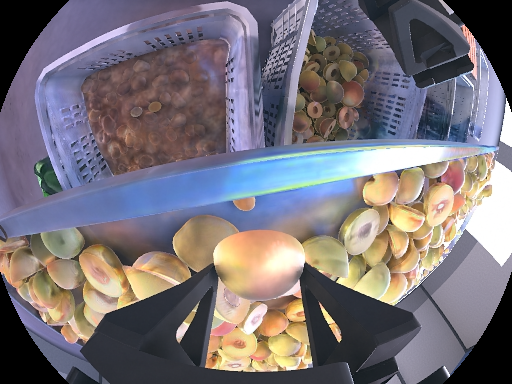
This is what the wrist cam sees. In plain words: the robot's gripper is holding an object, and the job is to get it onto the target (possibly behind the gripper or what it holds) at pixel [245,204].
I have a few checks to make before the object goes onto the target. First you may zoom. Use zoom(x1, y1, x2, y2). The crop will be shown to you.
zoom(200, 170, 380, 350)
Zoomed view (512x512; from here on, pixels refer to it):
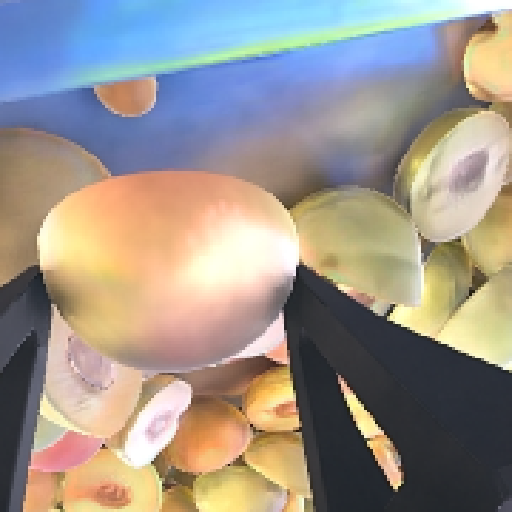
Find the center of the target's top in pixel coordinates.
[129, 98]
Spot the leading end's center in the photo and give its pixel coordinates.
[169, 252]
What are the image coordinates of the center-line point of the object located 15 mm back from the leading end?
[170, 314]
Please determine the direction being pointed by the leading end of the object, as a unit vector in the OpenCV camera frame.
[0.00, -0.60, 0.80]
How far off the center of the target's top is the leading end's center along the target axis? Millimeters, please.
52.3 mm
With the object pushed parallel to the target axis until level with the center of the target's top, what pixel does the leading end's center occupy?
[122, 113]
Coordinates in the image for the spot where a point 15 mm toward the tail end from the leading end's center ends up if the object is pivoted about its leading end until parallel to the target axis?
[188, 309]
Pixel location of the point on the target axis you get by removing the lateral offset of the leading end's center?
[179, 237]
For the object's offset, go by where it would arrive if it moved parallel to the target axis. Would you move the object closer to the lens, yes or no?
Yes
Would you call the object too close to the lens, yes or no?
No
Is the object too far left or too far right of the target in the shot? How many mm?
Left, 3.1 mm
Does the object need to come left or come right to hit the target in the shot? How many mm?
Right, 3.1 mm
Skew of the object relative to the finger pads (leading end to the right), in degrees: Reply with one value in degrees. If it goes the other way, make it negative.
0
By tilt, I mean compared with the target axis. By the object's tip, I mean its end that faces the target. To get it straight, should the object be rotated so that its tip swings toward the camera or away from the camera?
Away from the camera
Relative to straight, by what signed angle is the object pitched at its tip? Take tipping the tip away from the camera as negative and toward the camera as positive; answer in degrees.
+2°
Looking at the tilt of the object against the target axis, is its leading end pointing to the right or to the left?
Right
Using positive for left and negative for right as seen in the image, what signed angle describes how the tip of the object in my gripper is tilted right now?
-15°
